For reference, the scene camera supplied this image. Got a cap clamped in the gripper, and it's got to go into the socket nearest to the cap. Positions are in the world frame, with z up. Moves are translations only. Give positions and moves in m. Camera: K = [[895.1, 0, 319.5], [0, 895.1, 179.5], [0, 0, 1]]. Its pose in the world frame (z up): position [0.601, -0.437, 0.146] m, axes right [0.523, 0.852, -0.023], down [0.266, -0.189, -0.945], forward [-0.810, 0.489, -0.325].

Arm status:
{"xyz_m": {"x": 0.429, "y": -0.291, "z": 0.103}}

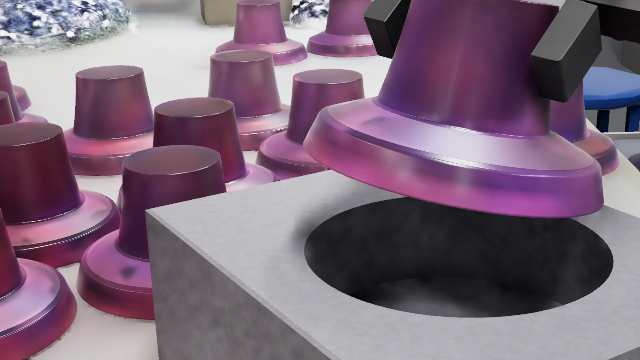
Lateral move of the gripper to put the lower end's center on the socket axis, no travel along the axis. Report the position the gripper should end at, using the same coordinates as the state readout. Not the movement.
{"x": 0.434, "y": -0.293, "z": 0.103}
